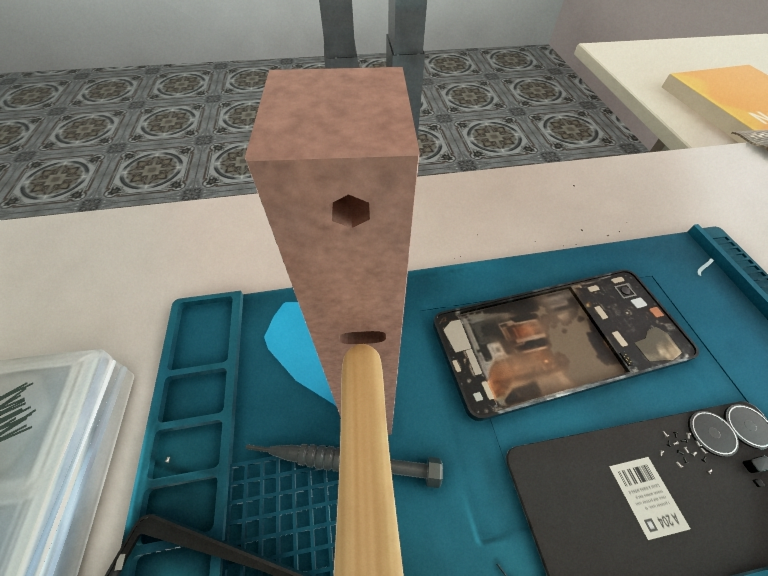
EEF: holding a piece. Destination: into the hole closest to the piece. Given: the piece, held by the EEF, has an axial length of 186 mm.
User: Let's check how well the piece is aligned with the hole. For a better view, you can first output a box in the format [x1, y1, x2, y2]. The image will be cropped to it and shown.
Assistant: [260, 280, 490, 510]
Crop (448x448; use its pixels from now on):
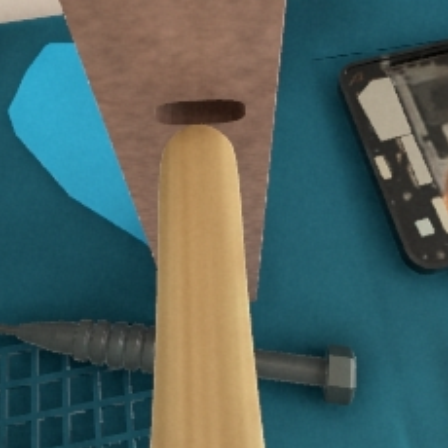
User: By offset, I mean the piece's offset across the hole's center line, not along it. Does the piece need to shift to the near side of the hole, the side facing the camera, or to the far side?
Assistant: far
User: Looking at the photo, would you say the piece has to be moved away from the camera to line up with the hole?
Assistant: Yes
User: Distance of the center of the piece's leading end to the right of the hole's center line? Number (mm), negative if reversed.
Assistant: -0.5
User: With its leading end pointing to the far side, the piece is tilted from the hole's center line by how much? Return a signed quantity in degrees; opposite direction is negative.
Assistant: 8
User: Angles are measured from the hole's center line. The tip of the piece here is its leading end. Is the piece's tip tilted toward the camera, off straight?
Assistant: No.
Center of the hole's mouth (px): (200, 112)
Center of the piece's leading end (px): (197, 129)
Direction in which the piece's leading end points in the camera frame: [-0.07, -0.73, 0.68]
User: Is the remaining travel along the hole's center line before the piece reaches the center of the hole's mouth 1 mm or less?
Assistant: No
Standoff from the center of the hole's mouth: 5.8 mm
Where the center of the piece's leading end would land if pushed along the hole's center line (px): (196, 91)
